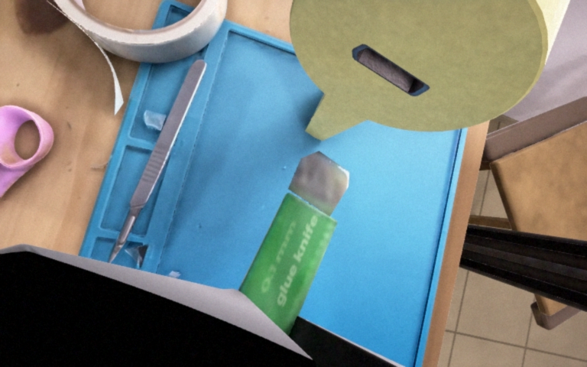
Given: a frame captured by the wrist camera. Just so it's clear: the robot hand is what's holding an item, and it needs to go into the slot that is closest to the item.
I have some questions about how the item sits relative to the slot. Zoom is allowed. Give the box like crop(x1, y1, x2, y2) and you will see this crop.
crop(180, 10, 530, 360)
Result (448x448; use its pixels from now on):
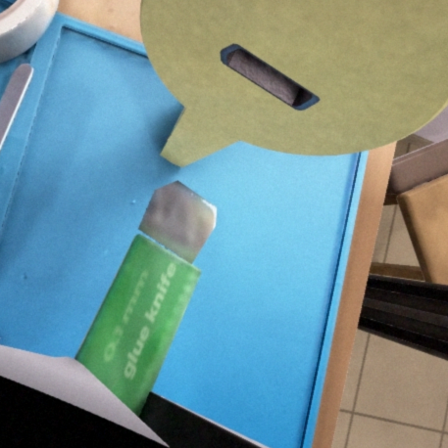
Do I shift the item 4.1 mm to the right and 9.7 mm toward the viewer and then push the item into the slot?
Yes. It's already straight, so go ahead.
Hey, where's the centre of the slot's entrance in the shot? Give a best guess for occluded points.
(267, 78)
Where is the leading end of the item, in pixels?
(196, 190)
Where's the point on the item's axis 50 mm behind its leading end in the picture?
(116, 357)
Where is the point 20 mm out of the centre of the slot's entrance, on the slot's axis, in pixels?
(236, 143)
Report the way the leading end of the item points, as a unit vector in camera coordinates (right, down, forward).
[0.44, -0.89, 0.14]
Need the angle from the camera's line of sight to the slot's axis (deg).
53.0°
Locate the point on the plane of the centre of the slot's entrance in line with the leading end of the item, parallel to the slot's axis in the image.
(243, 93)
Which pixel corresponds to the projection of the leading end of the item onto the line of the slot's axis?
(215, 187)
